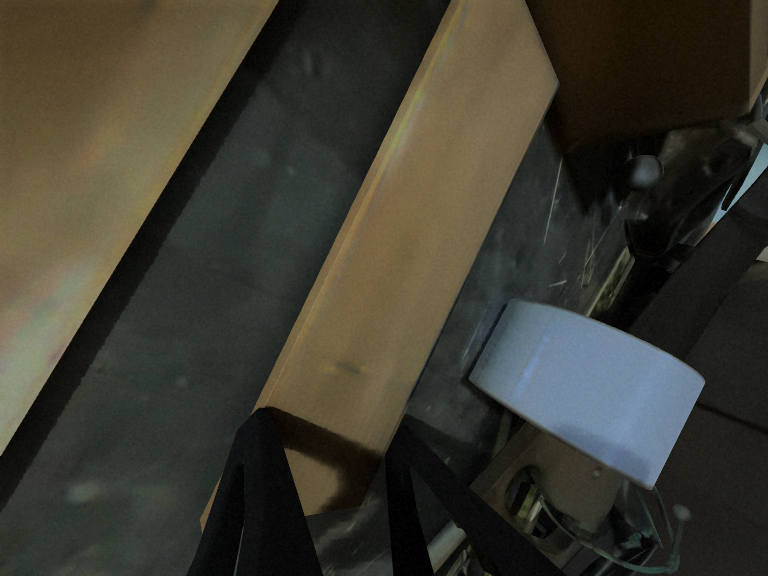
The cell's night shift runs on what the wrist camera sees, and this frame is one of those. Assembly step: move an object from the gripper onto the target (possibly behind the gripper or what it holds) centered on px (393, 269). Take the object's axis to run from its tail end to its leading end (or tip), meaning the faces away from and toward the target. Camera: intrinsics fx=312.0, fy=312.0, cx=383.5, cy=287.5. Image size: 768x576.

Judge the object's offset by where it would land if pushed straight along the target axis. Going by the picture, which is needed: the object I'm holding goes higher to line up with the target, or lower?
lower
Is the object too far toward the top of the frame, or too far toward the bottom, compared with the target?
Too far toward the top
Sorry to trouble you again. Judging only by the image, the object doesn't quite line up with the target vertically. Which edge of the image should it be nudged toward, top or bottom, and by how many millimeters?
Bottom, 3.9 mm
